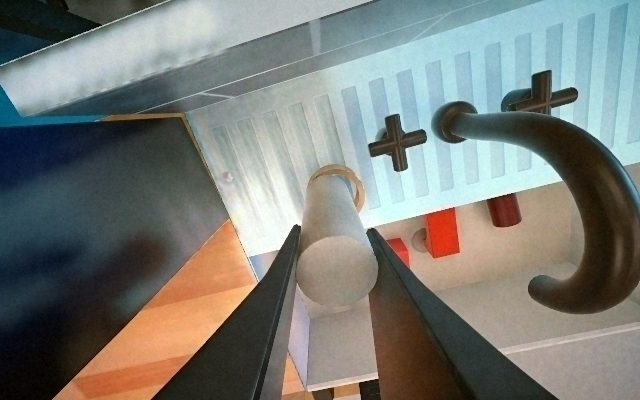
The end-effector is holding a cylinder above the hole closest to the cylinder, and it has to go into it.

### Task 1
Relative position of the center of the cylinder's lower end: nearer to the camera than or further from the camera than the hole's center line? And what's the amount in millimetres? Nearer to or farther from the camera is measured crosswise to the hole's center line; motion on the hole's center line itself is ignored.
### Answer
Nearer, 2.3 mm

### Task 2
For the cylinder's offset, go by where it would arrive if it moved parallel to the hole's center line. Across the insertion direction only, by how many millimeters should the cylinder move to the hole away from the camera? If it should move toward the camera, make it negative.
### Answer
+2.3 mm

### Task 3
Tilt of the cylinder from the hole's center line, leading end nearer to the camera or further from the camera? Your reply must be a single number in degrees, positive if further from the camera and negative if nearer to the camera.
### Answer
1

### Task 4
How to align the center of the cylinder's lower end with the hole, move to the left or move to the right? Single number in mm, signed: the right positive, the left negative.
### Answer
5.3

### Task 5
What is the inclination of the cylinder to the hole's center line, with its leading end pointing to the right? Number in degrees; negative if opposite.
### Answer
-1

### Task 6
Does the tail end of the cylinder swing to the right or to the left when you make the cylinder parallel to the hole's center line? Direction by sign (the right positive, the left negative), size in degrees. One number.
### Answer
-1

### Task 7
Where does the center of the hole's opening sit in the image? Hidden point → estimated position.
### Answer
(335, 197)

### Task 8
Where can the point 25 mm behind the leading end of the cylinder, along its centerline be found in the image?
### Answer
(328, 208)

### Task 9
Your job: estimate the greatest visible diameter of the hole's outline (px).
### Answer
48 px

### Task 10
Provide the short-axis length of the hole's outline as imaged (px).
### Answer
45 px

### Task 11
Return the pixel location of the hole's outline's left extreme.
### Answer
(311, 200)

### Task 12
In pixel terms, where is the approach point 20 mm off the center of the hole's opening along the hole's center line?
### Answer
(337, 208)

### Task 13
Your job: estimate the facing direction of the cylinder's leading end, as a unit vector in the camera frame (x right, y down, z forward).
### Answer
[-0.01, -0.32, 0.95]

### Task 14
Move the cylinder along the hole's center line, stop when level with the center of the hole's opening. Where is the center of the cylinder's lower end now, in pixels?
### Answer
(327, 195)
